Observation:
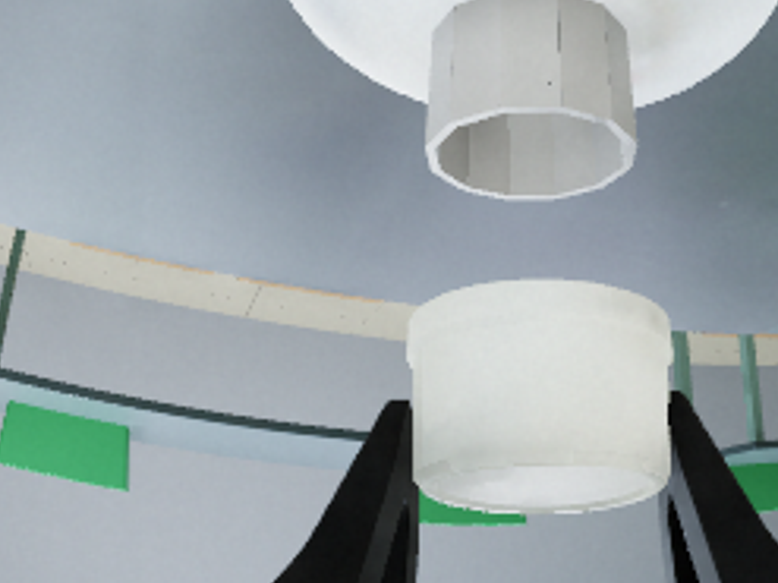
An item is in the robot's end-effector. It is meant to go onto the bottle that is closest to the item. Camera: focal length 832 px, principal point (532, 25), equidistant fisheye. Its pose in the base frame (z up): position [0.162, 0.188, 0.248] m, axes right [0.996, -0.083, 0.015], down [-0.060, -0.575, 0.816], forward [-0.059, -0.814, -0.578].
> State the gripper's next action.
Swing the item's rear end 10° further from the camera, pivoting on its leading end. Move the item 1 mm to the left and 13 mm nearer to the camera. Then guide it straight on.

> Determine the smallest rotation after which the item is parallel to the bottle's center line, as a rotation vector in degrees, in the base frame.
[10, -1, 0]

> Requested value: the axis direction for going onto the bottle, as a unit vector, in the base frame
[0.00, 0.00, -1.00]

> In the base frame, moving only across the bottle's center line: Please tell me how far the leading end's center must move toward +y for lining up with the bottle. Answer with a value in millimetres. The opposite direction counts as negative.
13

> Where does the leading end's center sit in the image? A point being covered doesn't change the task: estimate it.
(539, 331)

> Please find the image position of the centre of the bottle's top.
(531, 158)

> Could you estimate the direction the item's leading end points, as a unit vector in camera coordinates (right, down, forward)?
[-0.02, -0.71, 0.71]

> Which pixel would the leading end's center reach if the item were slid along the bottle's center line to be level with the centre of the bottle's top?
(537, 192)

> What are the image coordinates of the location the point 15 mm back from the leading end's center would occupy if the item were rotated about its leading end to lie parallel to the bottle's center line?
(541, 426)
